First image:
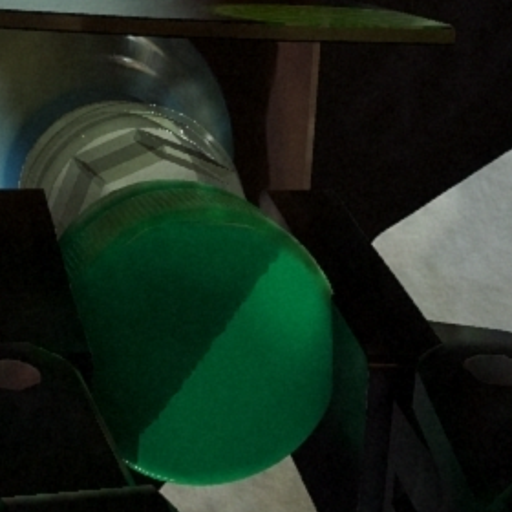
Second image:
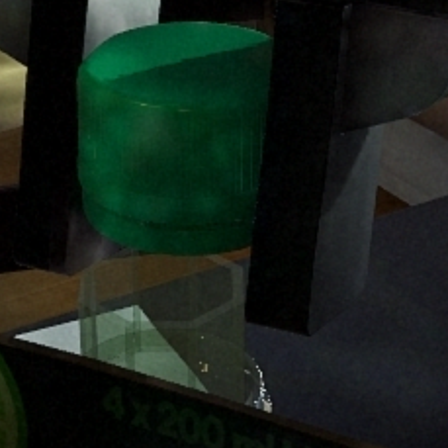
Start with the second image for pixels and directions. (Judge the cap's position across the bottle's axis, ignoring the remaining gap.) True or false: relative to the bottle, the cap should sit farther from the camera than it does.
False
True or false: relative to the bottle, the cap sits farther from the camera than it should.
True
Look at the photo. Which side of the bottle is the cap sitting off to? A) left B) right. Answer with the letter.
B
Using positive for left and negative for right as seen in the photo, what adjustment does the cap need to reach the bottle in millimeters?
+3.5 mm
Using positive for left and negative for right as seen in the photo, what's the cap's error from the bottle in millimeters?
-3.5 mm
